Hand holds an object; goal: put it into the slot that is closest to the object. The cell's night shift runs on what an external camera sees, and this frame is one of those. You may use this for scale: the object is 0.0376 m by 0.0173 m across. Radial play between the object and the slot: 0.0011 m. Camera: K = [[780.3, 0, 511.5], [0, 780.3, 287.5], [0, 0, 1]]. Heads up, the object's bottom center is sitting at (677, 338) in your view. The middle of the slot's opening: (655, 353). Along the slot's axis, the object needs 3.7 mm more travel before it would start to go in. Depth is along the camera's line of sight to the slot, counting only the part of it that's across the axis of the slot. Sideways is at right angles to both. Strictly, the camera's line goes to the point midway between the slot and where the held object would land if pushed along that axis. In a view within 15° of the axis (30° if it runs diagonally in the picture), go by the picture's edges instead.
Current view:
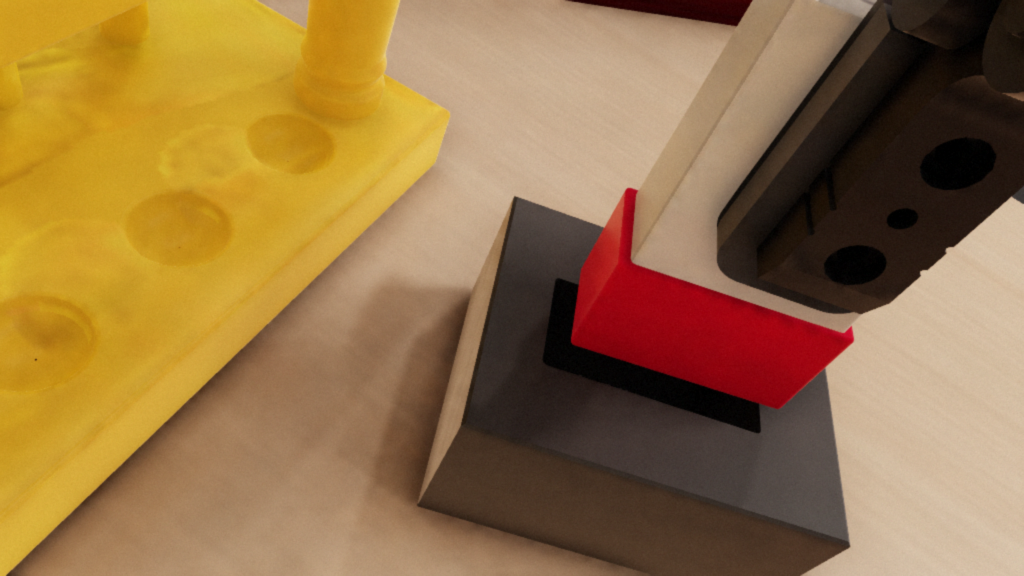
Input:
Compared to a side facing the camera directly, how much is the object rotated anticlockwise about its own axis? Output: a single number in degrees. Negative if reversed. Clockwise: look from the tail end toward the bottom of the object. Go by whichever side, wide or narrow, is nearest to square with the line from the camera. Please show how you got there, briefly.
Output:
Across its bottom, its midline runs from (574, 305) to (776, 370)
Square to the camera, that would run from (591, 272) to (768, 408)
So it's rolled about 27° anticlockwise
So: +27
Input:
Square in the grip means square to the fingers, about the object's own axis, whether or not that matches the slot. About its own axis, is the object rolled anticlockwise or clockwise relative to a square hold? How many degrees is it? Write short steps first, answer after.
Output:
Across its bottom, its midline runs from (574, 305) to (776, 370)
Square in the fingers, that would run from (575, 304) to (776, 371)
So it's rolled about 1° anticlockwise
So: anticlockwise, 1 deg
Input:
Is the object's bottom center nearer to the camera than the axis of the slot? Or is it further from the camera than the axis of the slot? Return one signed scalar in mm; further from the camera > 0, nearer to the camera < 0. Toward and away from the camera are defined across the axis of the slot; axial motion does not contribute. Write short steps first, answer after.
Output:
Bottom at (677, 338), slot at (655, 353)
Gap along the axis ≈ 3.7 mm
Pushed straight in, it lands at (667, 350)
Its miss has a component of 10.1 px further from the camera
Scale that way ≈ 4.08 px/mm
Offset = 10.1 / 4.08 = 2.5 mm
So: +2.5
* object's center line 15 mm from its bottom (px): (718, 285)
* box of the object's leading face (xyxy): [569, 268, 779, 411]
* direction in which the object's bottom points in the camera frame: [-0.28, 0.60, 0.75]
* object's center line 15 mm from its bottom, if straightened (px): (720, 285)
